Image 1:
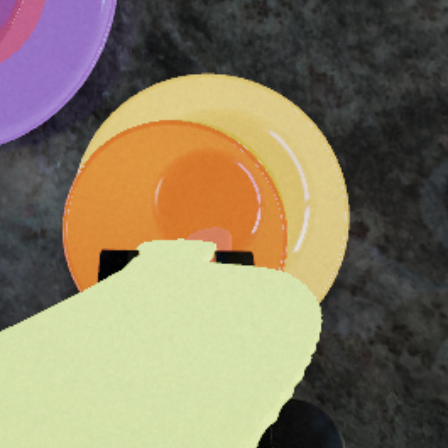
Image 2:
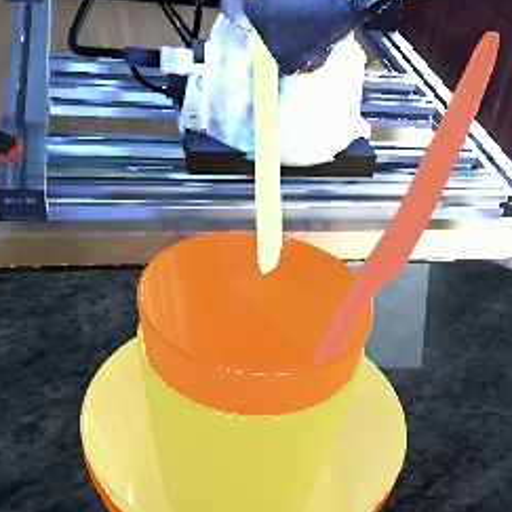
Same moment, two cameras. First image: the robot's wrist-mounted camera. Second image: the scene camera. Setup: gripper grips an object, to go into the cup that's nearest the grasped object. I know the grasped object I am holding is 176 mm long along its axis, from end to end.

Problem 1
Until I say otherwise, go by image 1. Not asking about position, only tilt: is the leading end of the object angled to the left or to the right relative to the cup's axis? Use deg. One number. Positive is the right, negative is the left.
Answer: -10
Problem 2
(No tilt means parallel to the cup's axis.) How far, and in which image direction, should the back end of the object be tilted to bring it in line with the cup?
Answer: 10° to the left
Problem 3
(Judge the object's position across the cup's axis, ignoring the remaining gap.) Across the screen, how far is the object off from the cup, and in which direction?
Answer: 4.5 mm to the right
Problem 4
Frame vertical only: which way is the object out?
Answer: Toward the bottom
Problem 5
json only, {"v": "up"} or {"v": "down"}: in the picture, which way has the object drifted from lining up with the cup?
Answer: {"v": "down"}
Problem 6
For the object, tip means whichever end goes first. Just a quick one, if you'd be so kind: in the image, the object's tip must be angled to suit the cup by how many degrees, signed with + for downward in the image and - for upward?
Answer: -9°
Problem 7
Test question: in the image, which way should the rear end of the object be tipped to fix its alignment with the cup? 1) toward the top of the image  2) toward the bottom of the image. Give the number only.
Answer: 2
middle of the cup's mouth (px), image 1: [171, 235]
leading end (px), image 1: [180, 244]
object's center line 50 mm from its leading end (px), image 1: [175, 252]
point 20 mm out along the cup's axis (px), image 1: [157, 247]
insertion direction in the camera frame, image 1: [0.16, -0.03, 0.99]
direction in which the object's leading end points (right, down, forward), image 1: [-0.01, 0.13, 0.99]
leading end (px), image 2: [268, 271]
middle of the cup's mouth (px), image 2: [259, 295]
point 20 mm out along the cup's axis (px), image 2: [264, 243]
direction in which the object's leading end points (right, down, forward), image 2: [-0.02, 0.87, 0.50]
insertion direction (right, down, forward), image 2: [-0.16, 0.75, 0.64]
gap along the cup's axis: 6.9 mm
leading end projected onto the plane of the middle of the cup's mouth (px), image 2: [266, 288]
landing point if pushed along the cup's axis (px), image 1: [184, 240]
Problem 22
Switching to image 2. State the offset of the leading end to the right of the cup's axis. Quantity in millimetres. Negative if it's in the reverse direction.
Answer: +2.1
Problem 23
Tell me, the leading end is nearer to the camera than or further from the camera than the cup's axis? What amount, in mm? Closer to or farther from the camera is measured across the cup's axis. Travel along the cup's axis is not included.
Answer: further, 4.3 mm
